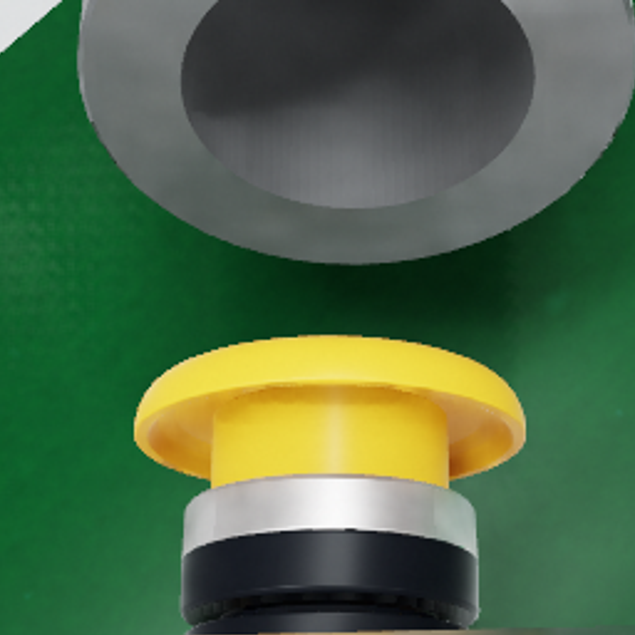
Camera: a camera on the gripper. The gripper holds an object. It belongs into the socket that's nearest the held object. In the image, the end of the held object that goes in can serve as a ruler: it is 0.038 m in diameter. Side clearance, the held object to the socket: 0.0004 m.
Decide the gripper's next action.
Swing the object's rear end 16° toward the viewer, pivoting on its leading end. Move the object 3.3 mm to the right and 3.1 mm toward the viewer. Then guide it straight in.
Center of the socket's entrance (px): (357, 90)
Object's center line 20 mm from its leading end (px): (329, 587)
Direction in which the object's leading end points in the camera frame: [0.00, -0.96, 0.30]
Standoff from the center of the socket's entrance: 37.6 mm
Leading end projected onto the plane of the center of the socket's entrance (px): (328, 111)
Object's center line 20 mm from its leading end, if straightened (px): (330, 566)
